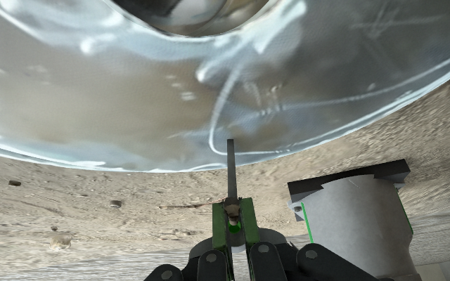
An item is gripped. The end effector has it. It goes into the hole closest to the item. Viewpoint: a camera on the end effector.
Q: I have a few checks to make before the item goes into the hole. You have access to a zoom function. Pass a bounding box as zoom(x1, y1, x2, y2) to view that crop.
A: zoom(190, 170, 290, 270)
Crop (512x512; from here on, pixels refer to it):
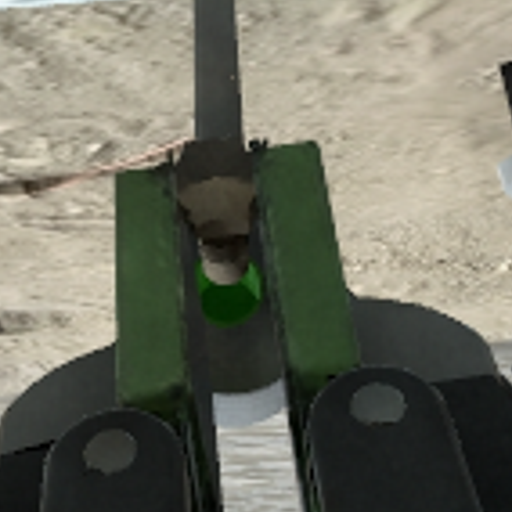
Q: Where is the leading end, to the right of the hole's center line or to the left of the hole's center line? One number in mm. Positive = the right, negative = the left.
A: 0.1
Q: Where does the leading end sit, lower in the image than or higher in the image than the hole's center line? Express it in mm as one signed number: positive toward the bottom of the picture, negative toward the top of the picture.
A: -2.4
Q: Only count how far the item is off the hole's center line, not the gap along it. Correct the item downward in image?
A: Yes
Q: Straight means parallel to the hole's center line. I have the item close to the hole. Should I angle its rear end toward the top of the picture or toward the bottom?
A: Bottom
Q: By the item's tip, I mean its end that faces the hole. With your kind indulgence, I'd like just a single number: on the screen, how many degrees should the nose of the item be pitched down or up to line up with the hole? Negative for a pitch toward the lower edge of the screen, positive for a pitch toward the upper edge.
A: +8.2°
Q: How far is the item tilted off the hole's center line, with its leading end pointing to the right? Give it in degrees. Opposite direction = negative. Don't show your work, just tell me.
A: 1.5
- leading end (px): (226,263)
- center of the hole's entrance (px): (225,287)
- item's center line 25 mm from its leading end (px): (215,177)
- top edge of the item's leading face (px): (225,240)
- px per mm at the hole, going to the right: 7.9
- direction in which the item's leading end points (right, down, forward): [0.07, 0.62, 0.78]
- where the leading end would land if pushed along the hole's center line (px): (226,267)
